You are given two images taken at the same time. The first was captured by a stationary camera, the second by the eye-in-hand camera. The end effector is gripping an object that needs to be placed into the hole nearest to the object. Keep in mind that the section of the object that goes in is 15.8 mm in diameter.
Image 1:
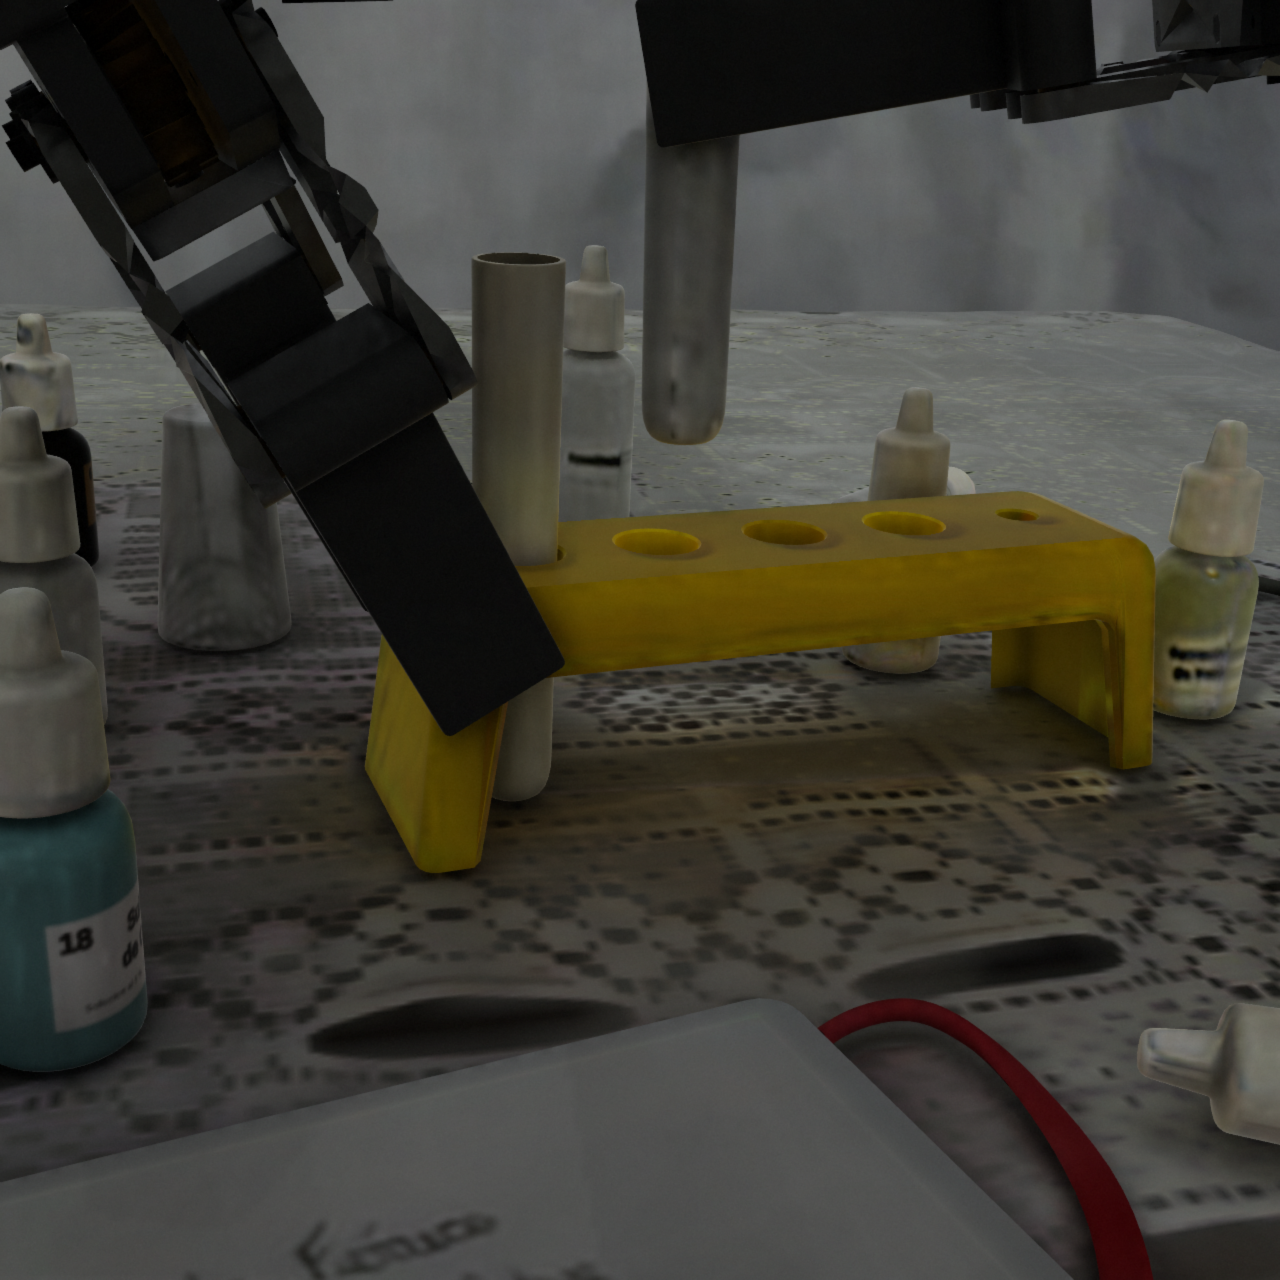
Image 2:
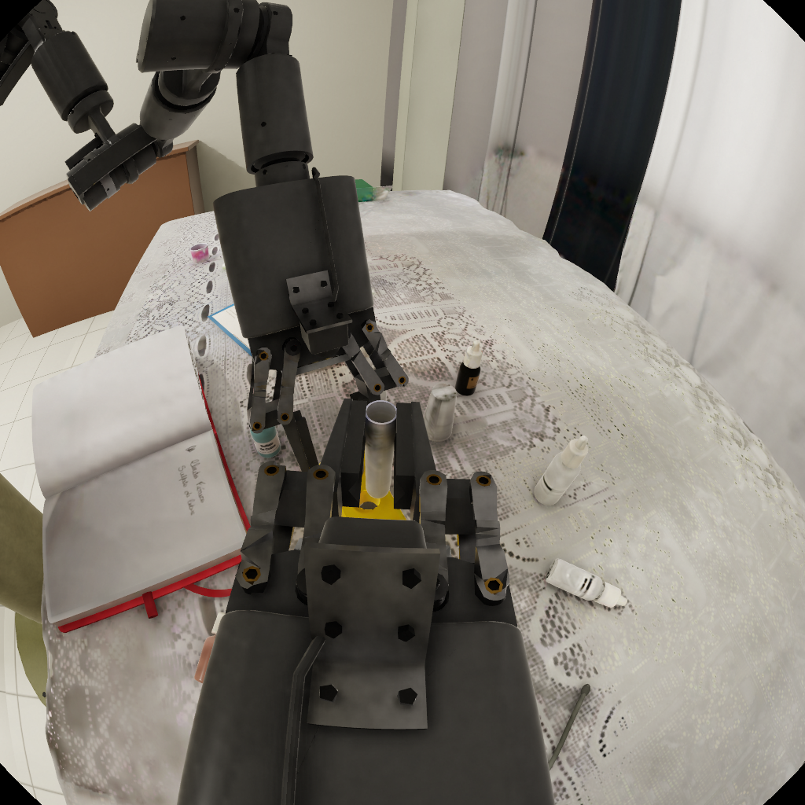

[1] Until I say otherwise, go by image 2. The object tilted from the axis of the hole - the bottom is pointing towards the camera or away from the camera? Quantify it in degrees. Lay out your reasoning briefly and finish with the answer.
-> Bottom at (377, 491)
50 mm back along its center line: (379, 444)
If it were straight, that would be at (379, 445)
The difference has a component of 1.8 px away from the camera
At about 1.43 px/mm, that's 1.8 / 1.43 = 1.3 mm
Its top leans asin(1.3 / 50) = 1° that way, so its bottom points towards the camera
So: Towards, 1°

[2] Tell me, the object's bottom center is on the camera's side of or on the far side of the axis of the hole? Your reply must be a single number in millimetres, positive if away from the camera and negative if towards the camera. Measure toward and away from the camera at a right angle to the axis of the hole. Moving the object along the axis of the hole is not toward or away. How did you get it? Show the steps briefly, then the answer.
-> Image 2: bottom at (377, 491), hole at (368, 499)
Image 1: bottom at (682, 439), hole at (656, 541)
Let g be the gap along the axis, d the offset away from image 2's camera, and s the offset to the right in image 2
s ≈ 6.4 mm
In image 2 it looks 5.7 mm out along the axis: 0.48 g + 0.88 d - 0.02 s = 5.7
In image 1 it looks 19.5 mm out along the axis: 0.96 g + 0.01 d + 0.29 s = 19.5
Solving: g = 18.4 mm, d = -3.4 mm
So: -3.4
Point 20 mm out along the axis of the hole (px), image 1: (662, 438)
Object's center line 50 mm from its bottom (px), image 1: (691, 164)
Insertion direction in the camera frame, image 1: [-0.05, 0.93, 0.35]
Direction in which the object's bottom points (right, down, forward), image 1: [-0.02, 0.94, 0.35]
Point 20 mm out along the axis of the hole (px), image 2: (368, 485)
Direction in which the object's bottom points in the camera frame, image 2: [-0.08, 0.71, 0.70]
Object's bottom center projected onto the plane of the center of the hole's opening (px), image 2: (377, 504)
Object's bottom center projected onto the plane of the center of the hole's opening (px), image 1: (677, 533)
